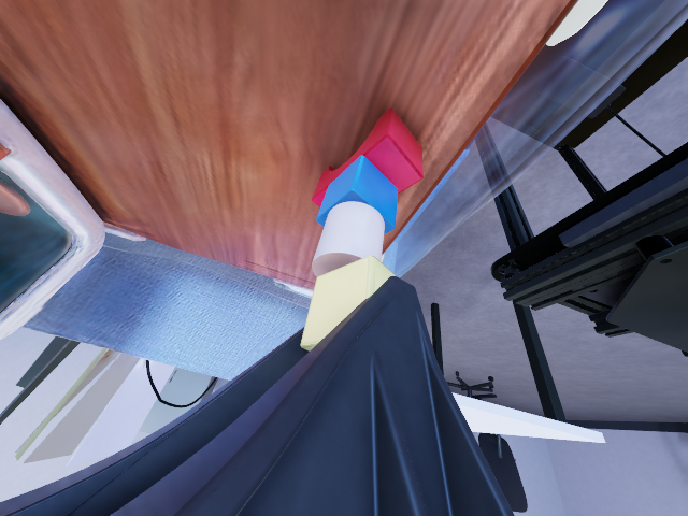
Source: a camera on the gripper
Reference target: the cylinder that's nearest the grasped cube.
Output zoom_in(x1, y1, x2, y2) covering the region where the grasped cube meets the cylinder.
zoom_in(260, 170, 450, 360)
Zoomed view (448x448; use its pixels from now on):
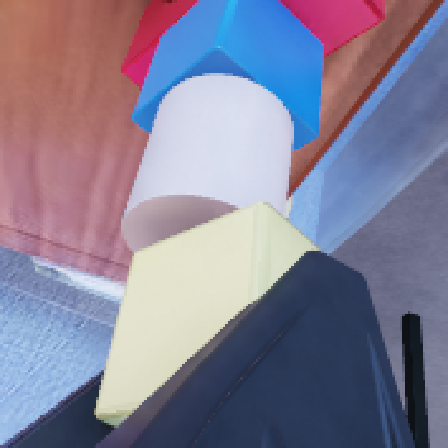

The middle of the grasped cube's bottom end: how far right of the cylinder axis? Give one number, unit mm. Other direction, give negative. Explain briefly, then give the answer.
Leading end at (249, 270), cylinder at (199, 245)
Gap along the axis ≈ 3.4 mm
Pushed straight on, it lands at (252, 254)
Its miss has a component of 53.6 px right
Scale that way ≈ 5.68 px/mm
Offset = 53.6 / 5.68 = 9.4 mm
So: 9.4

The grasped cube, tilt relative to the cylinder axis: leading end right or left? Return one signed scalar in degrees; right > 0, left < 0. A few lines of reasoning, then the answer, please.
Leading end at (249, 270)
10 mm back along its center line: (245, 323)
If it were straight, that would be at (242, 323)
The difference has a component of 3.1 px right
At about 6.25 px/mm, that's 3.1 / 6.25 = 0.5 mm
Its tail end leans asin(0.5 / 10) = 3° that way, so its leading end points left
So: -3
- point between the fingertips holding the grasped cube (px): (258, 296)
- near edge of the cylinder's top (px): (204, 196)
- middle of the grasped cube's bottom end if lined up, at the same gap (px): (195, 261)
